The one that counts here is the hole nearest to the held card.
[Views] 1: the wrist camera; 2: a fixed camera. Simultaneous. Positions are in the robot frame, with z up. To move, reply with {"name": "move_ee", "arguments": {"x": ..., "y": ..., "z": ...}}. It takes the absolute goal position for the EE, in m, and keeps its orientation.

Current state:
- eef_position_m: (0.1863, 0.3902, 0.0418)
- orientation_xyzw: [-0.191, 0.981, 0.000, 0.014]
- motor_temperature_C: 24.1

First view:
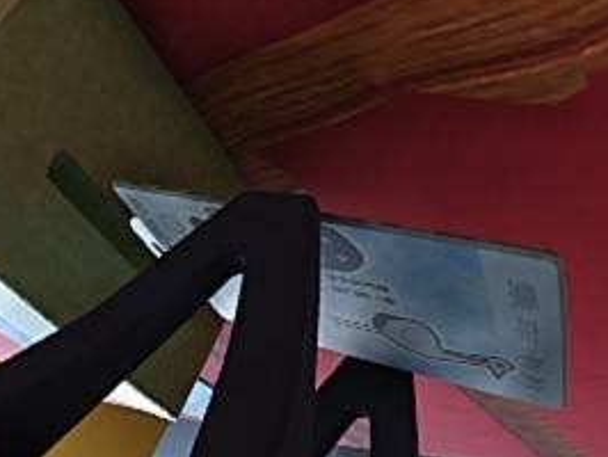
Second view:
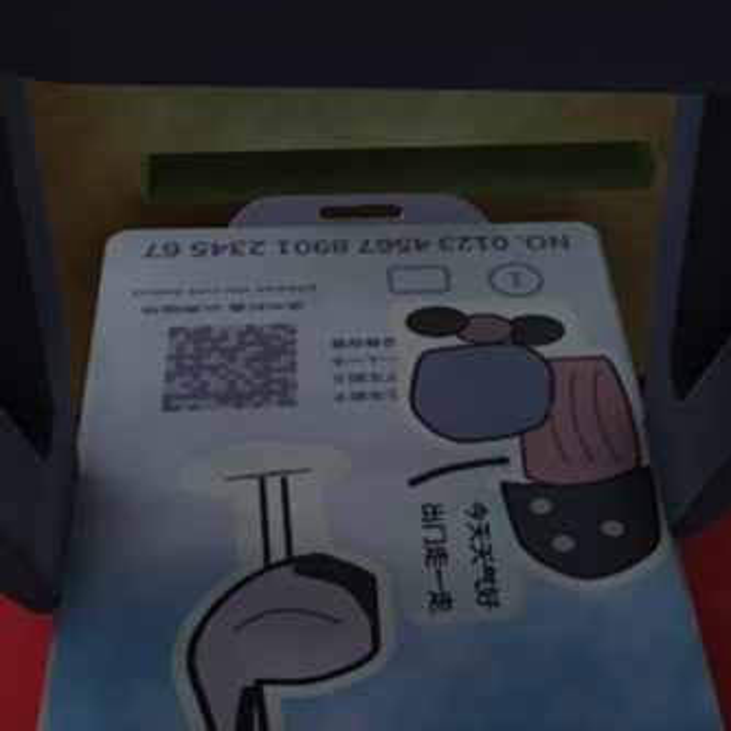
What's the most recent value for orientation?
[-0.191, 0.981, 0.000, 0.014]
